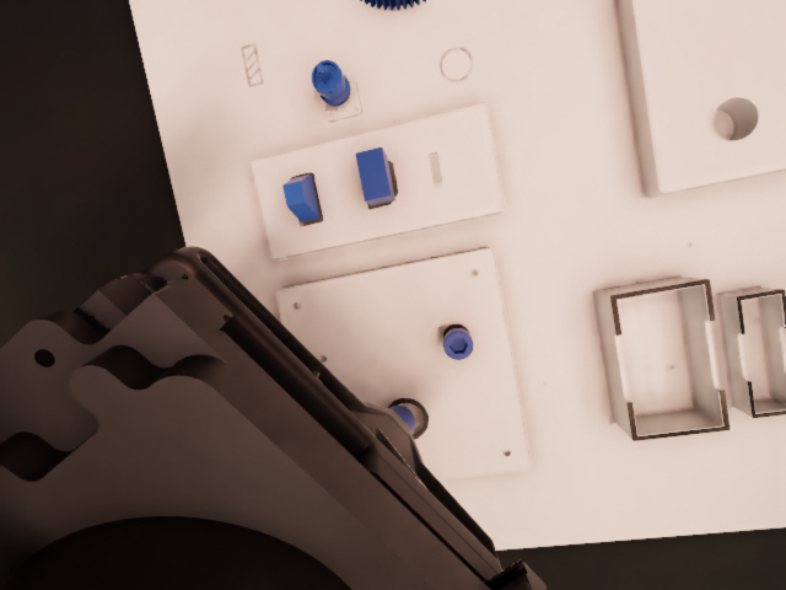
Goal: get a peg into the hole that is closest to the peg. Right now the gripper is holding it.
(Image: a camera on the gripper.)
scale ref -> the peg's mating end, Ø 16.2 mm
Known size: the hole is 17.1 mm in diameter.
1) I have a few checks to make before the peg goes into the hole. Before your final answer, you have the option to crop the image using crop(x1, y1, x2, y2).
crop(340, 370, 470, 500)
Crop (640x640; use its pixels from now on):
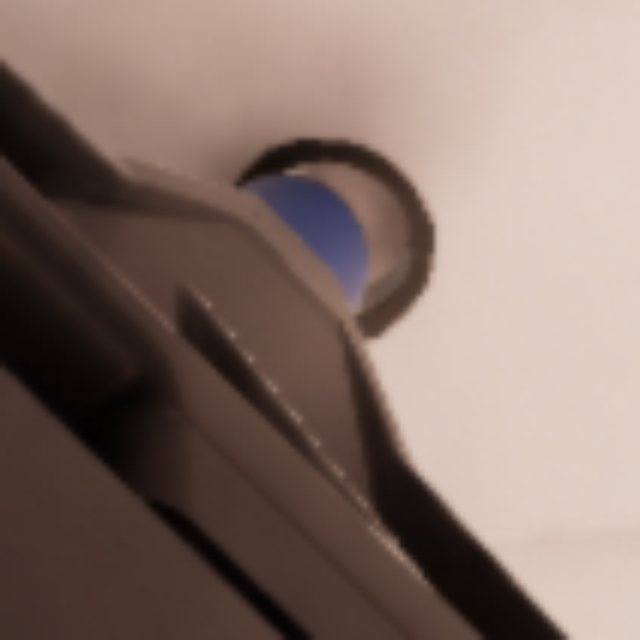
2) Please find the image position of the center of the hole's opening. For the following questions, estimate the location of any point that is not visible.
(328, 242)
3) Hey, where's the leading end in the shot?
(289, 254)
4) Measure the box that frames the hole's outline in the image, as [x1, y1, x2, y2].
[246, 162, 411, 322]
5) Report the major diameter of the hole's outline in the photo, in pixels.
168
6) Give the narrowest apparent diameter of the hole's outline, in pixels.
157
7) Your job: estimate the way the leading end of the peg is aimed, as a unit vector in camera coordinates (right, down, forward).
[0.23, 0.04, 0.97]
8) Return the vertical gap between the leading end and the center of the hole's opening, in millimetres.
6.9
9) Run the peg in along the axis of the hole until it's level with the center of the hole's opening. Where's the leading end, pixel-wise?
(297, 226)
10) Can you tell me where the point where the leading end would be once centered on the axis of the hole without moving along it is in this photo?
(321, 271)
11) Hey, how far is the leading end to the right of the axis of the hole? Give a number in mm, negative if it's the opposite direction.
-3.5
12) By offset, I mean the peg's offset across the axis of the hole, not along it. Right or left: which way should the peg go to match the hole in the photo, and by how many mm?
Right, 3.5 mm
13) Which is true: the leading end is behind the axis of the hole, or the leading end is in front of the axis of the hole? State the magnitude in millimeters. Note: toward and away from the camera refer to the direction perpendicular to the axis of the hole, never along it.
0.7 mm in front
